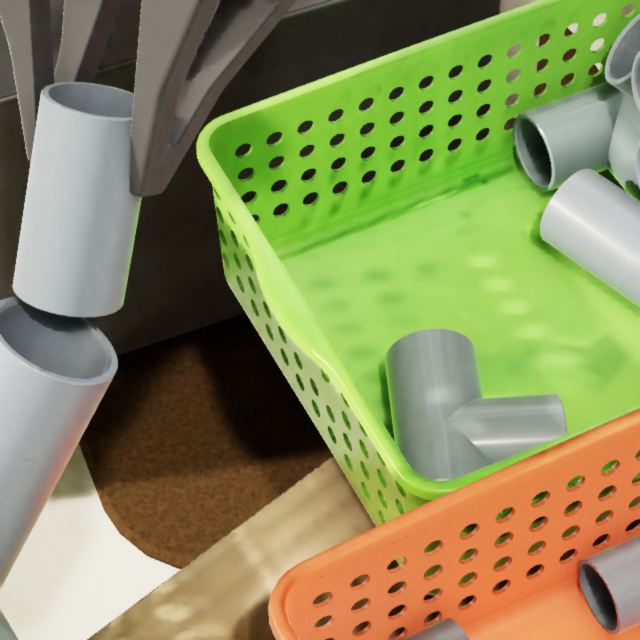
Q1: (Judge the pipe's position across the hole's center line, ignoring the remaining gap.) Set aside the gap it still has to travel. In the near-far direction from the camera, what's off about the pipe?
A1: It's too far from the camera.
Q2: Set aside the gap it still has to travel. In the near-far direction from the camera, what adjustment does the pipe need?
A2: Move it nearer the camera.
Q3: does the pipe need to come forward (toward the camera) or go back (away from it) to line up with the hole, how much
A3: forward, 12.8 mm
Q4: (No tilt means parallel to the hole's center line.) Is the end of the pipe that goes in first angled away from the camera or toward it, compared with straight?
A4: toward
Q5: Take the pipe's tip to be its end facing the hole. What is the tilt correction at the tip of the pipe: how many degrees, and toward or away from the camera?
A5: 5° away from the camera
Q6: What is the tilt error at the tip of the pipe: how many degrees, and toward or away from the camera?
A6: 5° toward the camera
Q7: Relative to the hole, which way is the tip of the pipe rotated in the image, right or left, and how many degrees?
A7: Right, 16 degrees
